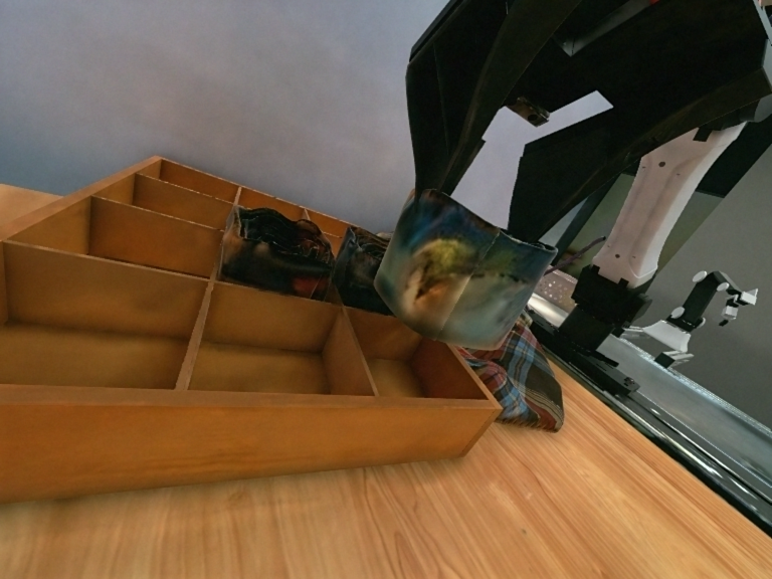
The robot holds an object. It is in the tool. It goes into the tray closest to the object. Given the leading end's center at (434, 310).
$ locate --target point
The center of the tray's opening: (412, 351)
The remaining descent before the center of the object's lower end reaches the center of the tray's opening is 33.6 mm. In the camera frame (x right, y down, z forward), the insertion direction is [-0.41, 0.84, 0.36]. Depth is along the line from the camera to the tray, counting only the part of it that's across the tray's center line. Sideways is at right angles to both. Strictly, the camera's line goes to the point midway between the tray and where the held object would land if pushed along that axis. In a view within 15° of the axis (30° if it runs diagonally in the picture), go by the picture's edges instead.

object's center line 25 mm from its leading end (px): (452, 276)
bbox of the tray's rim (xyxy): [344, 307, 489, 401]
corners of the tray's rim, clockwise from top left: (344, 307), (430, 323), (489, 401), (380, 397)
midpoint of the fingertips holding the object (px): (482, 239)
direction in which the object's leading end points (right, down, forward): [-0.38, 0.87, 0.32]
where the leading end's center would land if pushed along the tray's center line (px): (411, 350)
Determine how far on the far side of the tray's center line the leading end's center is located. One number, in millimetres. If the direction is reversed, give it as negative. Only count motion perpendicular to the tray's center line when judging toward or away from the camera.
0.3
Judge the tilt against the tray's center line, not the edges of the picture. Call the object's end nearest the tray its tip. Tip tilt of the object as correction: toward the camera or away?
As correction, the tip should be tilted 2° away from the camera.
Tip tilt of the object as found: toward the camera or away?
As found, the tip is tilted 2° toward the camera.
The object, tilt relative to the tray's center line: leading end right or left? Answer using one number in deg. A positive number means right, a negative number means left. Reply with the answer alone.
3
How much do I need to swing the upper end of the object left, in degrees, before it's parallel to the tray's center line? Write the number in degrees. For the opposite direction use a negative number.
-3
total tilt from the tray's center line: 3°
